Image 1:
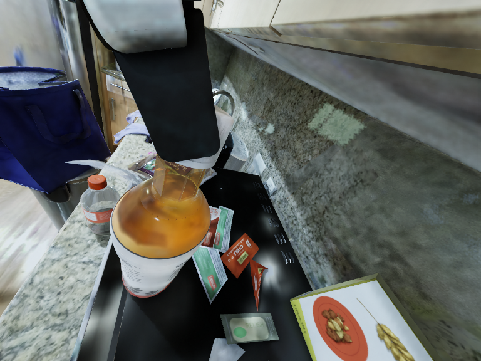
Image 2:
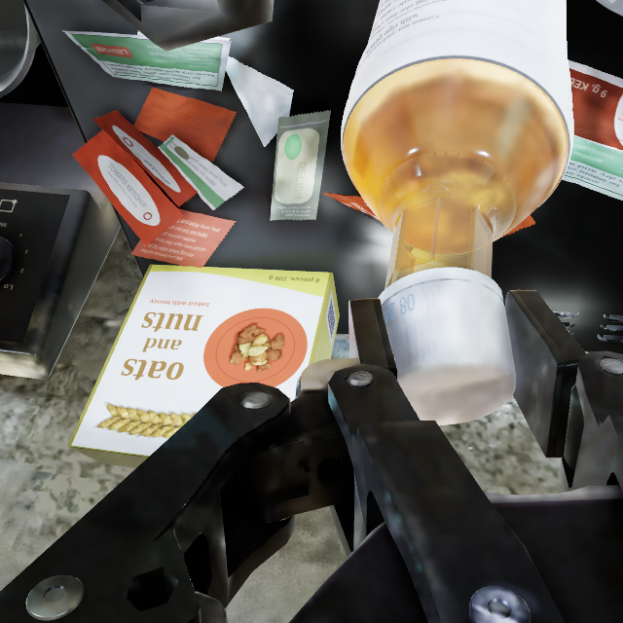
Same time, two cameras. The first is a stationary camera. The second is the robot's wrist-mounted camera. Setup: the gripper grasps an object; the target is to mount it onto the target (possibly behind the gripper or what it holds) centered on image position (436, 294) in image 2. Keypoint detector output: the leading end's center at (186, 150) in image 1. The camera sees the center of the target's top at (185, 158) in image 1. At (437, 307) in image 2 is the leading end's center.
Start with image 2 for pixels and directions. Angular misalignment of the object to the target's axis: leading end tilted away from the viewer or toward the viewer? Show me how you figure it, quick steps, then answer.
Leading end at (437, 307)
20 mm back along its center line: (447, 379)
If it were straight, that would be at (432, 376)
The difference has a component of 3.4 px away from the viewer
At about 2.55 px/mm, that's 3.4 / 2.55 = 1.3 mm
Its rear end leans asin(1.3 / 20) = 4° that way, so its leading end points toward the viewer
So: Toward

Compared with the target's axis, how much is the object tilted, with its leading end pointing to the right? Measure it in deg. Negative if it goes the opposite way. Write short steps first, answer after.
Leading end at (437, 307)
20 mm back along its center line: (447, 379)
If it were straight, that would be at (432, 376)
The difference has a component of 15.4 px to the right
At about 4.55 px/mm, that's 15.4 / 4.55 = 3.4 mm
Its rear end leans asin(3.4 / 20) = 10° that way, so its leading end points to the left
So: -10

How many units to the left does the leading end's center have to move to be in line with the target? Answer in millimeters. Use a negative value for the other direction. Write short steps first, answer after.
Leading end at (437, 307), target at (436, 294)
Gap along the axis ≈ 4.3 mm
Pushed straight on, it lands at (438, 294)
Its miss has a component of 2.7 px to the right
Scale that way ≈ 4.16 px/mm
Offset = 2.7 / 4.16 = 0.6 mm
So: 0.6

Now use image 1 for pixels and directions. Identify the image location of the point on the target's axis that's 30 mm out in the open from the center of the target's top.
(201, 100)

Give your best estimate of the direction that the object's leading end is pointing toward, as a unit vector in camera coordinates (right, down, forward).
[-0.46, 0.77, 0.44]

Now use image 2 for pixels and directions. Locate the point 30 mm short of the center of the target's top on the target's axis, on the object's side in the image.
(427, 397)

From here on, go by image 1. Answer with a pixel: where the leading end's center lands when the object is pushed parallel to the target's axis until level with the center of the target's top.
(185, 157)

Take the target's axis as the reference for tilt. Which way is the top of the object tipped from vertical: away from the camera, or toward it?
away

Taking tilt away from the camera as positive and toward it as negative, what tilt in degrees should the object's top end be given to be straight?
-10°
